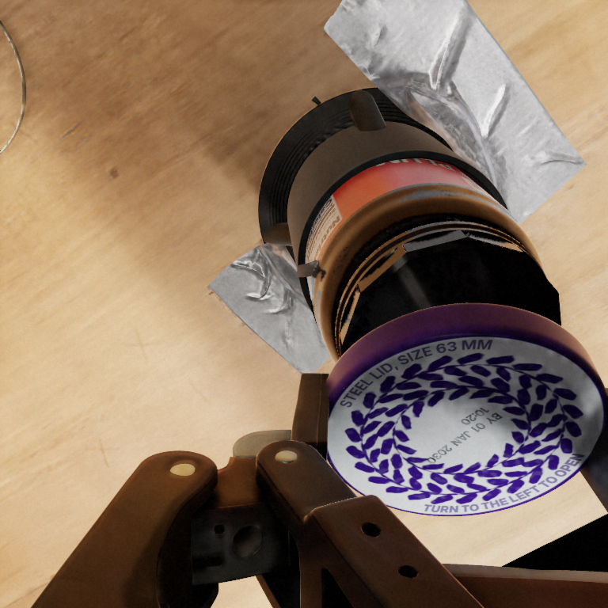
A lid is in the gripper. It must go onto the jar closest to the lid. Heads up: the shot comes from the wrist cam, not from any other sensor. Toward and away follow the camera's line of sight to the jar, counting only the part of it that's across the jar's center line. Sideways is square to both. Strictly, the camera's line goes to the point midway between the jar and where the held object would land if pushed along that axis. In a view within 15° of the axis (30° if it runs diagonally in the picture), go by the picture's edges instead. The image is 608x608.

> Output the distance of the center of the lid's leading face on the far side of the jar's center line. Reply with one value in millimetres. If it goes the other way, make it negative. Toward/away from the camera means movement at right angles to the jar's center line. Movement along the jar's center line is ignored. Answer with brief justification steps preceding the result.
Leading end at [455, 405], jar at [453, 344]
Gap along the axis ≈ 18.6 mm
Pushed straight on, it lands at [436, 367]
Its miss has a component of 13.2 px away from the camera
Scale that way ≈ 3.18 px/mm
Offset = 13.2 / 3.18 = 4.2 mm
So: 4.2
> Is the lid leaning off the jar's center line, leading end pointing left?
no
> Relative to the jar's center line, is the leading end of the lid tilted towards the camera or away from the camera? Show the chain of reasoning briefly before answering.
Leading end at [455, 405]
10 mm back along its center line: [461, 437]
If it were straight, that would be at [467, 429]
The difference has a component of 6.3 px away from the camera
At about 3.5 px/mm, that's 6.3 / 3.5 = 1.8 mm
Its rear end leans asin(1.8 / 10) = 10° that way, so its leading end points towards the camera
So: towards
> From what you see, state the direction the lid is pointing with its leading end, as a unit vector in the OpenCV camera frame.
[0.04, -0.63, 0.78]
